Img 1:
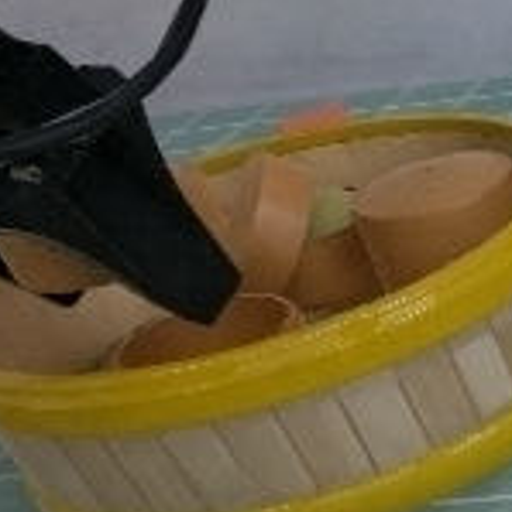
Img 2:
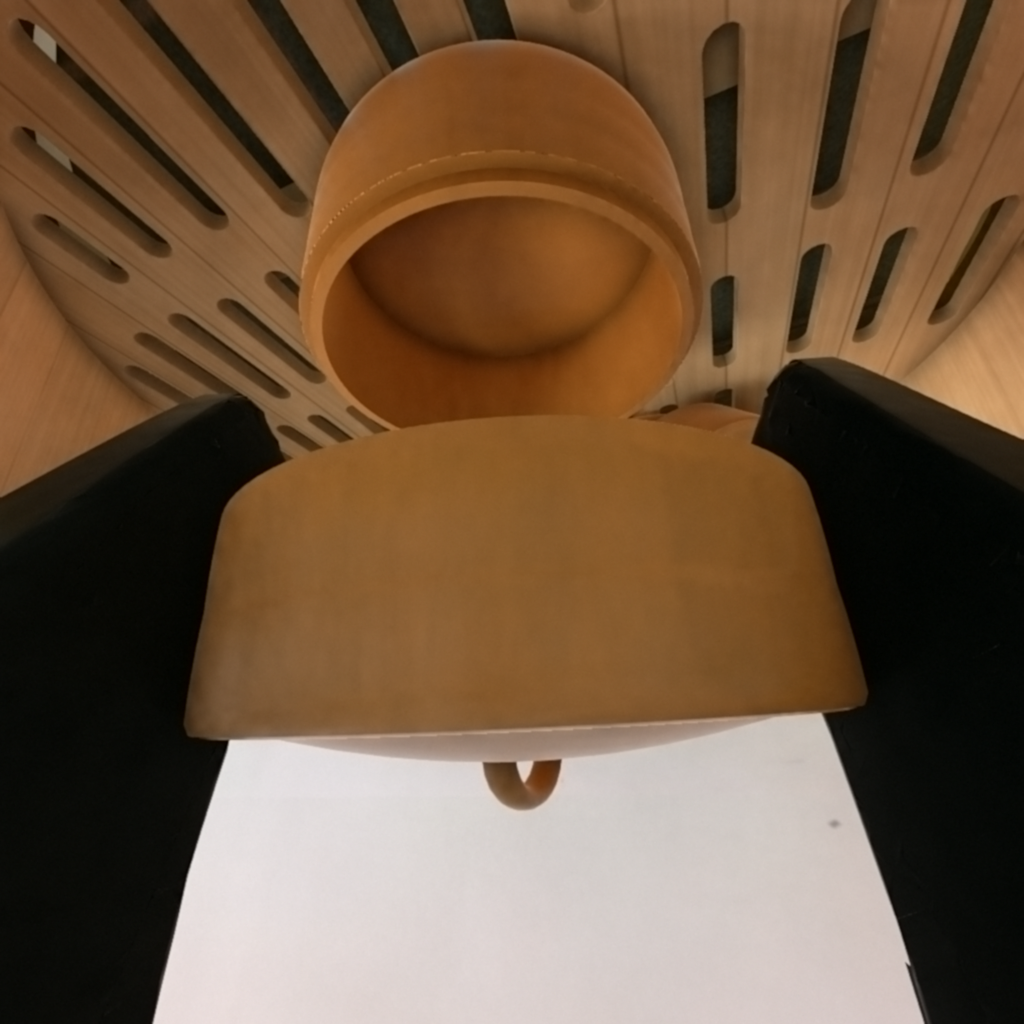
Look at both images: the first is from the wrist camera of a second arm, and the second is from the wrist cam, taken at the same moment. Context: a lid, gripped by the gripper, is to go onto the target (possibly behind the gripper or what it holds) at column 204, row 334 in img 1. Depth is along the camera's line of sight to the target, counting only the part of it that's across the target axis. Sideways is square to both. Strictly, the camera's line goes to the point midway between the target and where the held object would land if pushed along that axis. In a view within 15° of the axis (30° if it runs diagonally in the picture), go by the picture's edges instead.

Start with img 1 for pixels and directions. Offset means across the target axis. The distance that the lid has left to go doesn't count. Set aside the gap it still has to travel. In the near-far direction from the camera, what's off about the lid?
It's too near the camera.
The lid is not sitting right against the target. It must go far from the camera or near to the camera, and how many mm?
Far from the camera, by 2.7 mm.
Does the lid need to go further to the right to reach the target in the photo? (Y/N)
Y
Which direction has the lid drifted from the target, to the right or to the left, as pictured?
It has drifted to the left.
